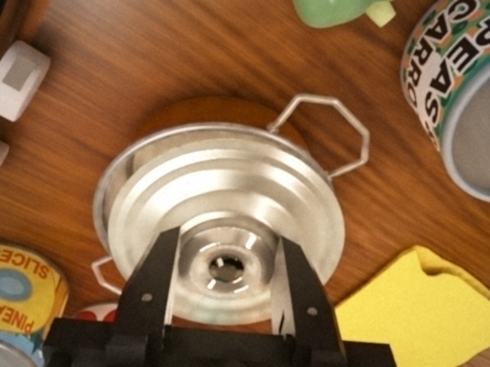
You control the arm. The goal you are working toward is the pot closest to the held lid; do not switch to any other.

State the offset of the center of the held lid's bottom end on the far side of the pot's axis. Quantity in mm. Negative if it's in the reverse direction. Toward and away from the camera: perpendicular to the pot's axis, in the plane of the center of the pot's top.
-0.5
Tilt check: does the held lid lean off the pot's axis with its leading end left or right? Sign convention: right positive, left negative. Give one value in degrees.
0.3
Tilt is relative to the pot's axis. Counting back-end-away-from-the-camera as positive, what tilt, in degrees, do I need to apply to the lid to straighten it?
7.1 degrees
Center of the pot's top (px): [216, 227]
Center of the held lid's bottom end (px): [227, 241]
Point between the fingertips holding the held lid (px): [227, 255]
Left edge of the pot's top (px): [92, 224]
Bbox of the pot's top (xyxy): [93, 124, 337, 301]
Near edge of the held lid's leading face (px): [231, 137]
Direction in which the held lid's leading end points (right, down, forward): [-0.02, -0.53, 0.85]
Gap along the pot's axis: 8.4 mm
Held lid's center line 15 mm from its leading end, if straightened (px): [226, 271]
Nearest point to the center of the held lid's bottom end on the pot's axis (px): [215, 242]
